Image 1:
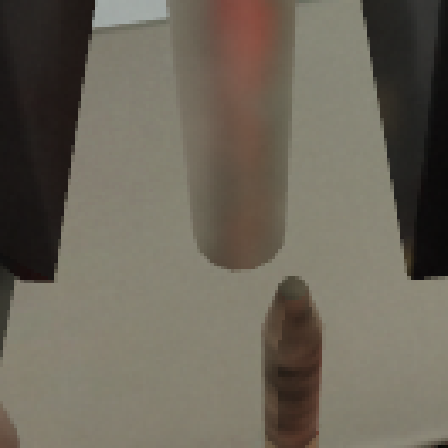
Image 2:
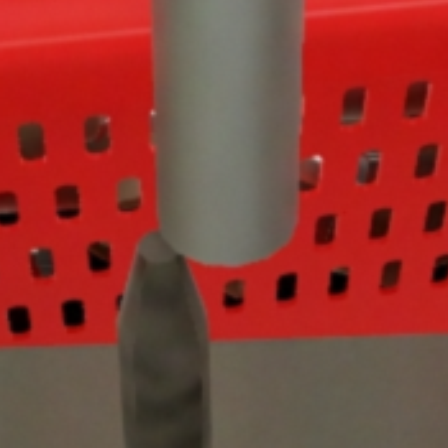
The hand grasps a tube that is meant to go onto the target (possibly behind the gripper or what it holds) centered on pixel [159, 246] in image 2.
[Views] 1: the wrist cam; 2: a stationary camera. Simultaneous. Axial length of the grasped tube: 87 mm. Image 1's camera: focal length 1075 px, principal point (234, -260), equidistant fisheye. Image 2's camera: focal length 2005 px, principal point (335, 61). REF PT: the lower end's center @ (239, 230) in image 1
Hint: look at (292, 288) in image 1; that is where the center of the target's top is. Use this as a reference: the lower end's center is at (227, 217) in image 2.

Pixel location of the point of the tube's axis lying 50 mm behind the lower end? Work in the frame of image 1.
(232, 6)

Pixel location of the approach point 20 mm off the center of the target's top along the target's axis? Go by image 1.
(293, 209)

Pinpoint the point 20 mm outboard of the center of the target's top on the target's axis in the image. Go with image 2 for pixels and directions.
(153, 97)

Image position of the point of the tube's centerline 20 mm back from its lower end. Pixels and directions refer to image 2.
(227, 35)

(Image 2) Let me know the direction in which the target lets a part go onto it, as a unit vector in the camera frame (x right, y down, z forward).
[-0.04, 0.69, 0.72]

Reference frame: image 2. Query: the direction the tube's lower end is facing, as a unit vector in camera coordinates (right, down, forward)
[-0.03, 0.79, 0.62]

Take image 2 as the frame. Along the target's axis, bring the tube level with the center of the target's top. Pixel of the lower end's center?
(227, 286)

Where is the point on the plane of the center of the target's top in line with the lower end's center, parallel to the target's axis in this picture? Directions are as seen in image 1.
(241, 267)

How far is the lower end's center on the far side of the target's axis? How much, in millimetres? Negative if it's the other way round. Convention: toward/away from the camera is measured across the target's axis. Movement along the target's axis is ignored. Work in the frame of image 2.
-4.9

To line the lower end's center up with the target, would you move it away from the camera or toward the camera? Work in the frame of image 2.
away

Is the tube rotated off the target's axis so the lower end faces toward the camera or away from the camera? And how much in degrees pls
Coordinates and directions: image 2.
toward, 8 deg

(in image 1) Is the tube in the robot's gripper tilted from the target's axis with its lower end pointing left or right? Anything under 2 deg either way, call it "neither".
neither

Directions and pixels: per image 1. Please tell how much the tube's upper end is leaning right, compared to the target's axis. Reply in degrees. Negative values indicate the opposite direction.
1
